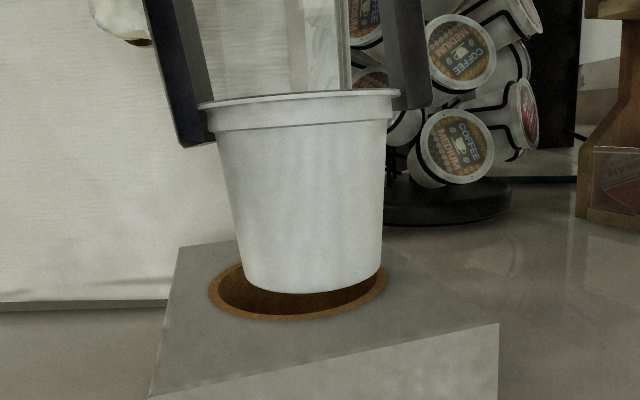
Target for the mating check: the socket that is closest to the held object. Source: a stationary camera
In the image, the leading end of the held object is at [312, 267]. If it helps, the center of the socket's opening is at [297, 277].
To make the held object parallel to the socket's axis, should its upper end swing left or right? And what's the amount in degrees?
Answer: 1° right

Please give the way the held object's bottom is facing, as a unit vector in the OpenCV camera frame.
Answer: [0.07, 0.98, 0.18]

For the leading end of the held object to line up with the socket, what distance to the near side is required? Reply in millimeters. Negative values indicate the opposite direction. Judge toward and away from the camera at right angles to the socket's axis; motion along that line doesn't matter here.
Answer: -1.0

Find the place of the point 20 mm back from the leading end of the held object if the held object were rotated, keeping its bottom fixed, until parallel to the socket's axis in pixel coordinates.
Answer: [307, 195]

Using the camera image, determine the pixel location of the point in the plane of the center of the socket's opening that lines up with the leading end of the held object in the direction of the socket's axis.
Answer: [313, 277]

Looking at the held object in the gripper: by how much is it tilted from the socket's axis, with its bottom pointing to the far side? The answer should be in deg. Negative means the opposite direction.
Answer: -1

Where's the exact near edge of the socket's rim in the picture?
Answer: [298, 314]
